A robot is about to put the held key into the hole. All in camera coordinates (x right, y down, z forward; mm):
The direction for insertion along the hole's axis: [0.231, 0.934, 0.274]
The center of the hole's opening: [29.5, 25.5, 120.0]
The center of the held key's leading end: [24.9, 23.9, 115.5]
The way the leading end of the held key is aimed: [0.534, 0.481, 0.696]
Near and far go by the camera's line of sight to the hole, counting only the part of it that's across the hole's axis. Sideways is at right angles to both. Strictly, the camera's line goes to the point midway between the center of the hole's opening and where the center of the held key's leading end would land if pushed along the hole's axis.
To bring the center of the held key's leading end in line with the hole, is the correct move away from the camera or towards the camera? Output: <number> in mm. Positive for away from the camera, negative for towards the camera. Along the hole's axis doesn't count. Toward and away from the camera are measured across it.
4.3
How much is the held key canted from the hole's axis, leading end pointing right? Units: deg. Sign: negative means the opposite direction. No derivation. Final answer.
17
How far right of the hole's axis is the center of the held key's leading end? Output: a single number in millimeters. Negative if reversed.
-3.4
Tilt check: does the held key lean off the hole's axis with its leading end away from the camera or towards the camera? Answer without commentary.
away
